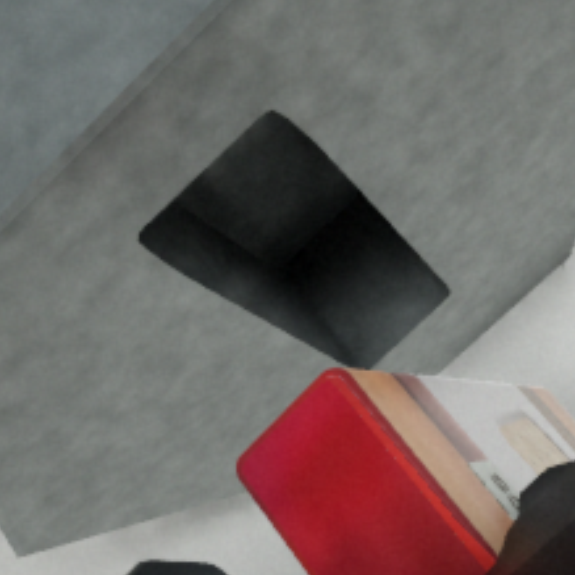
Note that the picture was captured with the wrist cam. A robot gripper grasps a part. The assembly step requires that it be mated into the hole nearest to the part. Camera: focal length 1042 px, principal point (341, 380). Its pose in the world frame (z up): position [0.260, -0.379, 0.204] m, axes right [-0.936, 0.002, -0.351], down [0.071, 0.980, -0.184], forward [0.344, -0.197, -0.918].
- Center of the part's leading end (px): (417, 415)
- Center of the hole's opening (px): (329, 273)
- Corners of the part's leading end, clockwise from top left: (328, 357), (543, 381), (470, 449), (223, 466)
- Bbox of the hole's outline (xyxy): [127, 100, 457, 375]
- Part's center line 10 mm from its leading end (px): (464, 471)
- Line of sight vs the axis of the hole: 63°
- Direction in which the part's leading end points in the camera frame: [-0.59, -0.73, 0.34]
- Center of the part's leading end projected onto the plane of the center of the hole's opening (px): (309, 284)
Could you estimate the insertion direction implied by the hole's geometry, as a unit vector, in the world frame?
[0.62, -0.78, 0.00]
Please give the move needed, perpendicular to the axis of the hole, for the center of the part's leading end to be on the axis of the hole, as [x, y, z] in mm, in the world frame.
[-2.4, -1.9, -1.8]
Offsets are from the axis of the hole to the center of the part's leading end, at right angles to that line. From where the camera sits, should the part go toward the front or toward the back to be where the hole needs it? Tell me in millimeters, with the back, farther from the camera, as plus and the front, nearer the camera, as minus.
+1.4 mm
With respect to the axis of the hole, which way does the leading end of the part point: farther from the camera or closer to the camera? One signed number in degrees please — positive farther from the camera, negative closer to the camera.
-2
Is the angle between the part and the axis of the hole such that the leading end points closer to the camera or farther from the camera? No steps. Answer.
Closer
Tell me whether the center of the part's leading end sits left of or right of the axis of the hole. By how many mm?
3.3 mm left
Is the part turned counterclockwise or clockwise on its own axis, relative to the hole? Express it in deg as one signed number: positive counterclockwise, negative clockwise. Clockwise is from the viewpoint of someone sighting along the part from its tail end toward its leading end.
11
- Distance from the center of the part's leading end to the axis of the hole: 3.6 mm
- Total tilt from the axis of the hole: 2°
